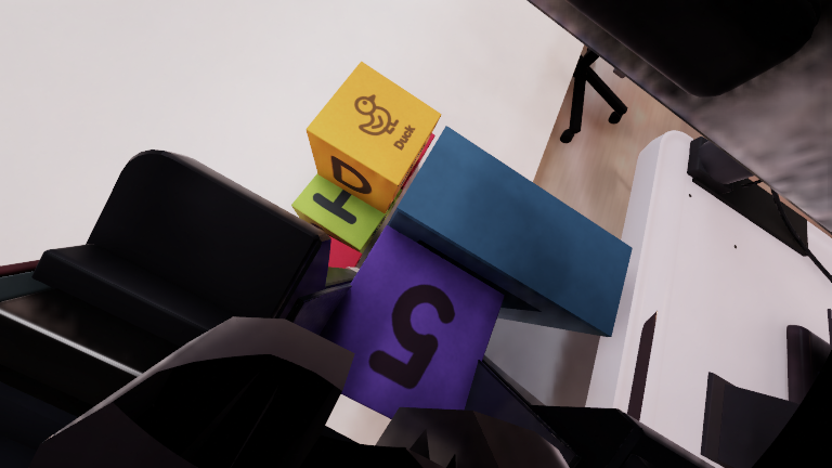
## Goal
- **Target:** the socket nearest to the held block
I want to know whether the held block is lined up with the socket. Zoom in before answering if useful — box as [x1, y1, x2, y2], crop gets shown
[280, 78, 670, 468]
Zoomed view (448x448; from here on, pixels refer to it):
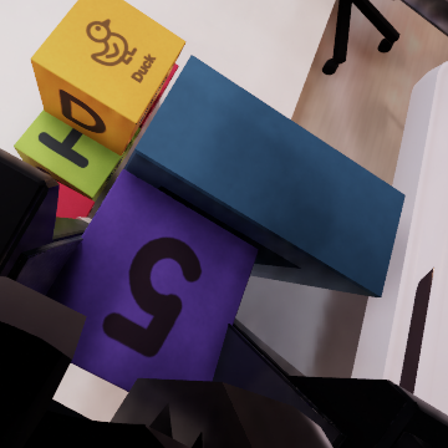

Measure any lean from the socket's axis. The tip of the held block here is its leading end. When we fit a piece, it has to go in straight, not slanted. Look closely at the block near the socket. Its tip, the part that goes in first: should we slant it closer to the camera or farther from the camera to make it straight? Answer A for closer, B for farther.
A

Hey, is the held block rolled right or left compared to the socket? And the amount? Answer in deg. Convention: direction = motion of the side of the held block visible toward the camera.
0°

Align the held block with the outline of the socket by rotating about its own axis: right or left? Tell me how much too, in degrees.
0°

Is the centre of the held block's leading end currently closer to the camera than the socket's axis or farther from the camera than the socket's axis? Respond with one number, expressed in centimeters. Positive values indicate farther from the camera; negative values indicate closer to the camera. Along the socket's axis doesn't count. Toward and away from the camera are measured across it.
-0.03

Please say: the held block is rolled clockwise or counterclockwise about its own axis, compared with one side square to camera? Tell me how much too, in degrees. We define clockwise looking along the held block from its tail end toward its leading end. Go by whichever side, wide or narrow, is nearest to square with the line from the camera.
clockwise, 12°

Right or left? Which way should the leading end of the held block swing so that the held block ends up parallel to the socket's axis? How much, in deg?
right, 1°

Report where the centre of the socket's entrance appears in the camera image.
(201, 232)

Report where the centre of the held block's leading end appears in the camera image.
(168, 221)

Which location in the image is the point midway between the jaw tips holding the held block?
(139, 266)

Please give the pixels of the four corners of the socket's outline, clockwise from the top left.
(132, 207), (161, 185), (301, 268), (225, 260)

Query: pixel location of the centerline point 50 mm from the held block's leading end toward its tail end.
(101, 356)

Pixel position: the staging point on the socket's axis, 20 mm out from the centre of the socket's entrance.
(178, 281)

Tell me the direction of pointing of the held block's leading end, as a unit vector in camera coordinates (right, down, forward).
[0.44, -0.81, 0.38]

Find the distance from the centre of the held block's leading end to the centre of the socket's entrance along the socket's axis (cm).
0.23 cm

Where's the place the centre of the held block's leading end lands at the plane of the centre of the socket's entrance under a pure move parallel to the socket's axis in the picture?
(170, 216)
